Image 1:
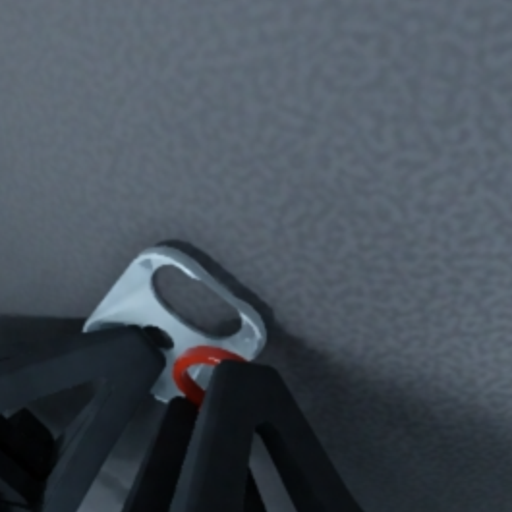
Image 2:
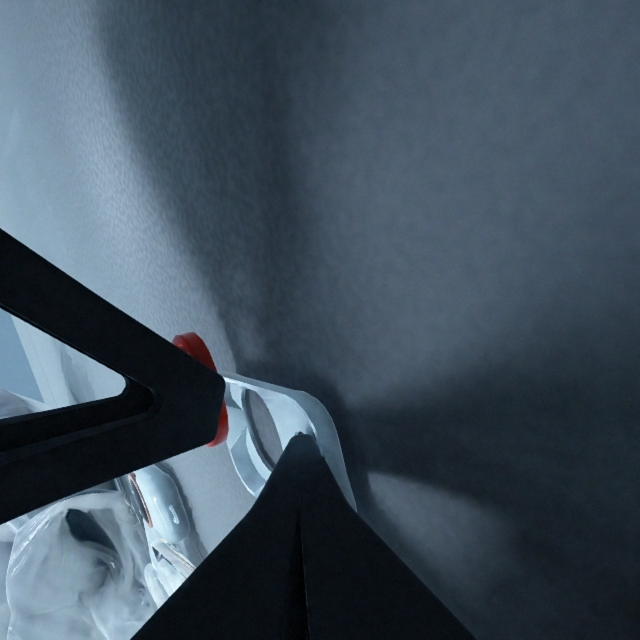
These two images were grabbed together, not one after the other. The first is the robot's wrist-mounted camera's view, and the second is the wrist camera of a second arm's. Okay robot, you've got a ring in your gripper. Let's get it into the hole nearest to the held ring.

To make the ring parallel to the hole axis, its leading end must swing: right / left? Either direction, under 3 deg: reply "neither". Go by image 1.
Right
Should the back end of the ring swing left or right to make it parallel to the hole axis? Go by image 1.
Left
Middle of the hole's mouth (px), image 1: x=163, y=338
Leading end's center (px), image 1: x=232, y=383
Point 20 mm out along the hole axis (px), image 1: x=125, y=398
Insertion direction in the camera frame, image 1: [0.38, -0.63, 0.68]
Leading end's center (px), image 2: x=206, y=386
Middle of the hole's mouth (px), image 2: x=269, y=452
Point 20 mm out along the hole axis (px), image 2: x=192, y=493
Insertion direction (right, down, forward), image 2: [0.79, -0.31, 0.53]
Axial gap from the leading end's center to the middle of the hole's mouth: 6.1 mm
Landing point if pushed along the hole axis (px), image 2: x=228, y=377
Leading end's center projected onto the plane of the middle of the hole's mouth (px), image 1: x=241, y=364
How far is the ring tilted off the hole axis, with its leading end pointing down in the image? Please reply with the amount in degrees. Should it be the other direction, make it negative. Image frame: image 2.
4
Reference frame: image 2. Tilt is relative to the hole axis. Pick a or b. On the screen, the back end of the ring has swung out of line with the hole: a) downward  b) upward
b
